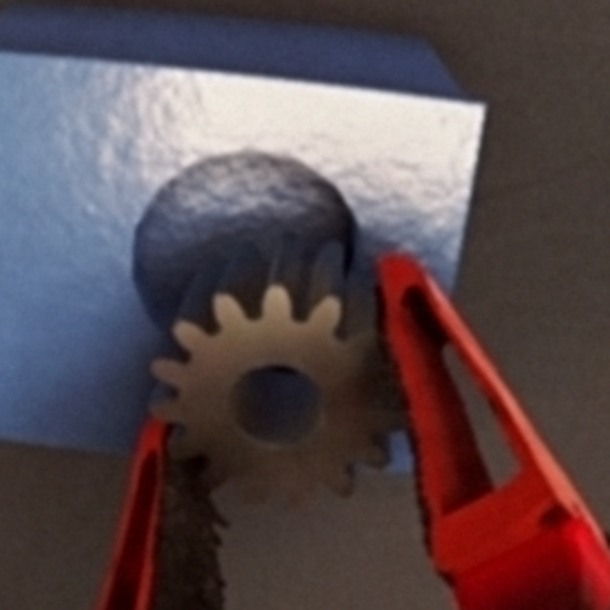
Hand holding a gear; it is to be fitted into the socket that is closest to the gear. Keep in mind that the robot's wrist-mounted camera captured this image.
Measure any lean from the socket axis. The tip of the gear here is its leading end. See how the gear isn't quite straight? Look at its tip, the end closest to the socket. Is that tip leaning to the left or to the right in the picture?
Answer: Right
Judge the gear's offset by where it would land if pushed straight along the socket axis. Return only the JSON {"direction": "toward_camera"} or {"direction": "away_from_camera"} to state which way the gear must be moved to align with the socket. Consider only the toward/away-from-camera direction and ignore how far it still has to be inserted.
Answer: {"direction": "toward_camera"}
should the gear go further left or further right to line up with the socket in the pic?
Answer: further left
